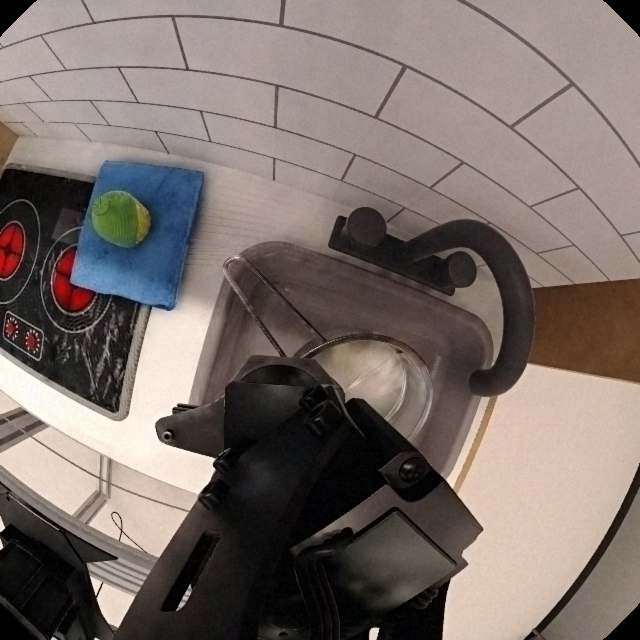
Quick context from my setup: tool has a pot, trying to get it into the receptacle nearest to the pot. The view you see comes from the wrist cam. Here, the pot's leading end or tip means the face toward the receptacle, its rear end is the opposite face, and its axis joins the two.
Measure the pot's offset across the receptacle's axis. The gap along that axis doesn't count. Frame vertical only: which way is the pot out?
Toward the top

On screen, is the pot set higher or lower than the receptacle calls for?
higher

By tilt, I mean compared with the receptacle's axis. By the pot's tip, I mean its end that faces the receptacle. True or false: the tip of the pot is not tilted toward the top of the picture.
False

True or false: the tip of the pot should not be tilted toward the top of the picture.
True

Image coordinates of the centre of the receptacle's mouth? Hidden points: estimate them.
(359, 390)

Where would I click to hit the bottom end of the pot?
(346, 389)

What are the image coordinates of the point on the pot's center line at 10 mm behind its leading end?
(349, 397)

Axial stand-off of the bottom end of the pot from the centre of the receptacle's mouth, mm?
29 mm

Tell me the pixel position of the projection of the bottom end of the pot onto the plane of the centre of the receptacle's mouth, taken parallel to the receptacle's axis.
(336, 379)

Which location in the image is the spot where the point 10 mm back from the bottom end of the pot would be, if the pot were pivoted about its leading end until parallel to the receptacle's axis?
(350, 393)
